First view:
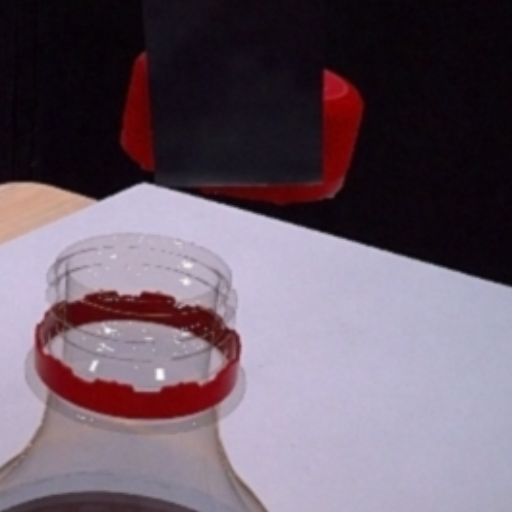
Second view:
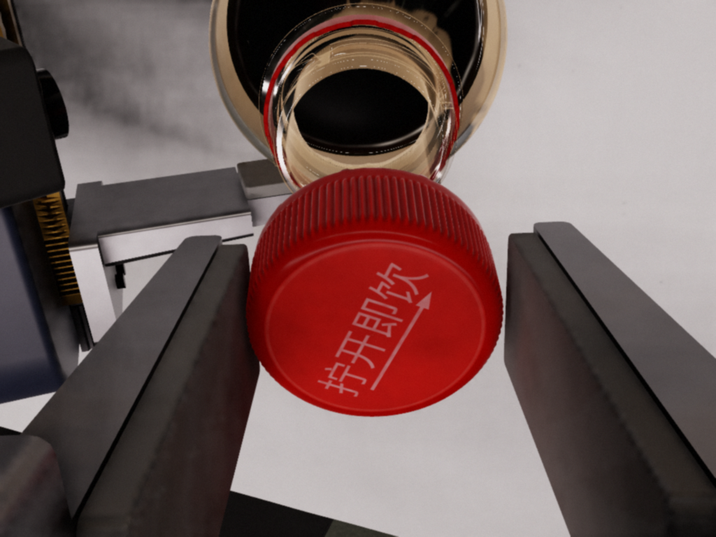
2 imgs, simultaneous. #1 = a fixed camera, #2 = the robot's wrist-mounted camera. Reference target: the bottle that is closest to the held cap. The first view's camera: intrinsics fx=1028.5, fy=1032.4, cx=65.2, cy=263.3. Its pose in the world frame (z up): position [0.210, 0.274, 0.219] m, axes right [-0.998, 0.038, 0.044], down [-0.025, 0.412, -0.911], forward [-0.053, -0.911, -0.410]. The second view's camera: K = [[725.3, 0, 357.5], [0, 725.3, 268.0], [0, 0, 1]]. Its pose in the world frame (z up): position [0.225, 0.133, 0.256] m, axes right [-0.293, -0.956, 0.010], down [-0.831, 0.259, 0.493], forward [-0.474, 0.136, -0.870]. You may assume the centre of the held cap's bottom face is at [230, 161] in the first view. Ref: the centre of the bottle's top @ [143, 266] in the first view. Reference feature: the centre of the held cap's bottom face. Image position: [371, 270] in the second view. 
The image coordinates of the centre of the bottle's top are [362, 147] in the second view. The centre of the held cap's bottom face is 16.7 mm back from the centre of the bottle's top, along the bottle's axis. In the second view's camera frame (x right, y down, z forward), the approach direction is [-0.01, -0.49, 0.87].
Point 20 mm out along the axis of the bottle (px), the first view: [154, 129]
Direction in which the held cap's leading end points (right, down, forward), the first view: [-0.14, 0.89, 0.43]
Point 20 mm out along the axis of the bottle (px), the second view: [365, 207]
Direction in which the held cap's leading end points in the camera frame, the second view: [-0.01, -0.58, 0.81]
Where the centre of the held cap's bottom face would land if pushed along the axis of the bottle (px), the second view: [368, 214]
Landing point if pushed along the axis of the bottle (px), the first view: [217, 274]

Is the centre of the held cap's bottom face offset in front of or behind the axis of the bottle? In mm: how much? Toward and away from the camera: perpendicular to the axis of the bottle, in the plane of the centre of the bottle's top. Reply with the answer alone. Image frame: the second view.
Behind, 10.4 mm

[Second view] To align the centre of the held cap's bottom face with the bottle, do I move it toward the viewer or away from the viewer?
Toward

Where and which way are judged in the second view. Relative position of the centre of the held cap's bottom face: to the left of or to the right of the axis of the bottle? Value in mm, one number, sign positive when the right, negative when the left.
0.4

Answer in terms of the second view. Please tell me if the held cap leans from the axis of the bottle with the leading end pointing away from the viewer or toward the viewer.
Toward

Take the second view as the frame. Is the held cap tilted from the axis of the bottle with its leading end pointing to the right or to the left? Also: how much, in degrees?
0°

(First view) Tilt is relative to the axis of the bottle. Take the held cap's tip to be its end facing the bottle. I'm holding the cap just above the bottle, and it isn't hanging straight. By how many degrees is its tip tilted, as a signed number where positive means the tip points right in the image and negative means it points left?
-6°

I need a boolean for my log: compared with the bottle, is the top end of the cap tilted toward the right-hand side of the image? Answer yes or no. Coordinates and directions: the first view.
yes
